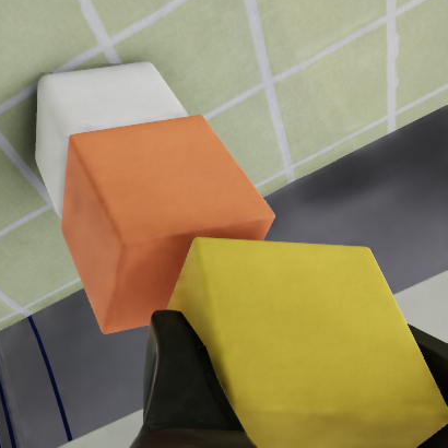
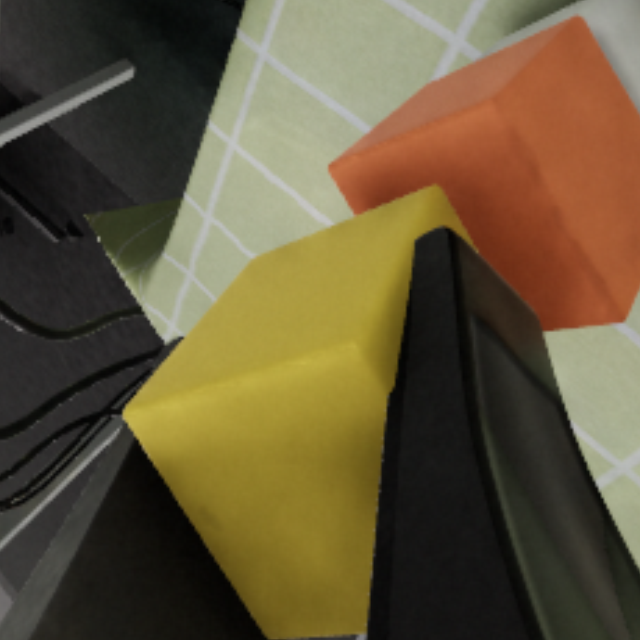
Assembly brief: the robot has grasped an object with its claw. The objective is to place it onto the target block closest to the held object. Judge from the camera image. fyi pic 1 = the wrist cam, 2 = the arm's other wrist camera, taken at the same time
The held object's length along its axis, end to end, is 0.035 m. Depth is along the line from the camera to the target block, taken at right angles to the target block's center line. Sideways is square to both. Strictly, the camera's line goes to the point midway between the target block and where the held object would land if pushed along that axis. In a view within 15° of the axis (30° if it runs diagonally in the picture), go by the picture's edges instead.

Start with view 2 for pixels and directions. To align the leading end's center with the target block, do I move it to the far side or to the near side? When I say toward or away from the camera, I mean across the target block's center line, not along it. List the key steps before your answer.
View 2: leading end at [394, 316], target block at [458, 238]
View 1: leading end at [253, 291], target block at [184, 280]
Let g be the gap along the axis, d the offset away from view 2's camera, and s the offset to the right in view 2
s ≈ -0.2 mm
In view 2 it looks 14.9 mm out along the axis: 0.7 g + 0.72 d = 14.9
In view 1 it looks 11.7 mm across the axis (right is positive): 1.0 d = 11.7
Solving: g = 9.3 mm, d = 11.7 mm
Answer: near side

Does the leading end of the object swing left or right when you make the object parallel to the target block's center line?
right

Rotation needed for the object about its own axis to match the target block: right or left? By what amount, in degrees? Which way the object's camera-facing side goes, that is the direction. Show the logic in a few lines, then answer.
Across its leading end, its midline runs from [338, 220] to [449, 408]
Matched to the target block, that would run from [335, 222] to [453, 408]
So it's rolled about 2° right
Answer: left, 2°

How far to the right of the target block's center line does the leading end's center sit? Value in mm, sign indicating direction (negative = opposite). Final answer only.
-0.2

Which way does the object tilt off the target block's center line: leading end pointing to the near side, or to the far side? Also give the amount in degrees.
far side, 14°

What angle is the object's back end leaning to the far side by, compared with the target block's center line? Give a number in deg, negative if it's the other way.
-14

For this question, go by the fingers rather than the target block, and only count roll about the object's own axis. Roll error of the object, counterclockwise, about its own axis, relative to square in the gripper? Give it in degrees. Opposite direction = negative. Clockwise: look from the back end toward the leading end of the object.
-3
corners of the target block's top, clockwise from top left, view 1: [122, 245], [279, 215], [232, 308], [102, 337]
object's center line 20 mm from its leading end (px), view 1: [278, 377]
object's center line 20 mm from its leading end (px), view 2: [352, 411]
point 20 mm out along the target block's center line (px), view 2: [389, 324]
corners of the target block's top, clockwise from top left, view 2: [320, 167], [493, 96], [628, 326], [430, 349]
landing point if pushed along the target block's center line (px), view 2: [424, 279]
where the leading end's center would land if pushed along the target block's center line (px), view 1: [232, 257]
